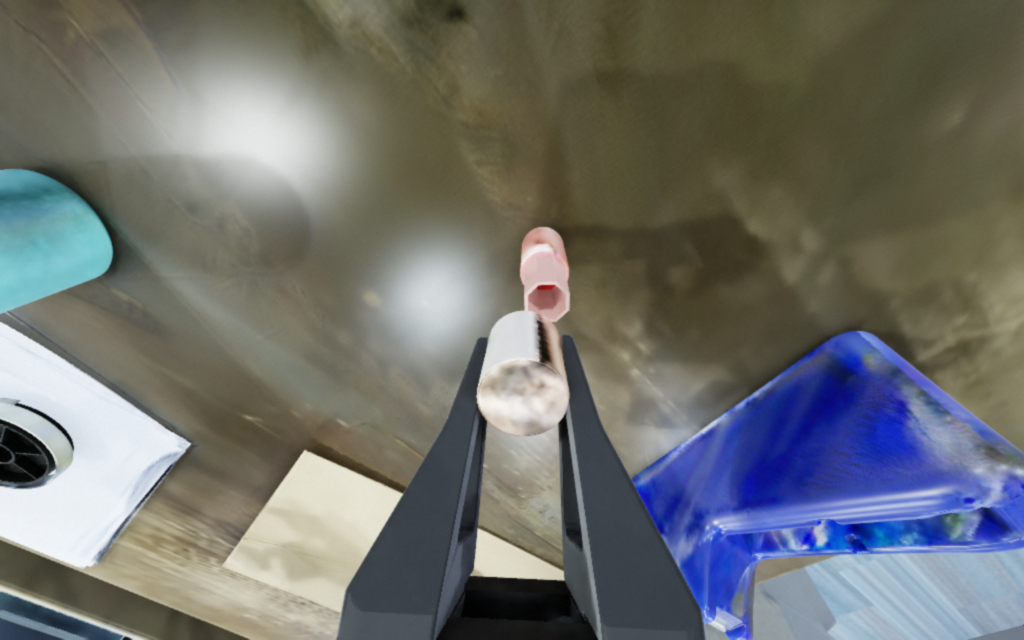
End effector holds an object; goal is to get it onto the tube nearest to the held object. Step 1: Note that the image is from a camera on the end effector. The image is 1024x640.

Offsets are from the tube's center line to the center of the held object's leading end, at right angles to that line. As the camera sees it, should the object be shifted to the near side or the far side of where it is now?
the near side

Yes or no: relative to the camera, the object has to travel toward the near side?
Yes

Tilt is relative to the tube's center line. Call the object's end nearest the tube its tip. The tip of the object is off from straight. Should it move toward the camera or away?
toward

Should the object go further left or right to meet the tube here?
right

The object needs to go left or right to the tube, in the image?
Right
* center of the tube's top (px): (546,302)
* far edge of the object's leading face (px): (525,373)
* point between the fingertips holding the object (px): (524,342)
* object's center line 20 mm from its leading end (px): (523,371)

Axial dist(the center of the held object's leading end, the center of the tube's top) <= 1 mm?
no
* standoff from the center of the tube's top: 30.2 mm
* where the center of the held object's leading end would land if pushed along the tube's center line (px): (525,305)
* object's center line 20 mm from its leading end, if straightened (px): (523,376)
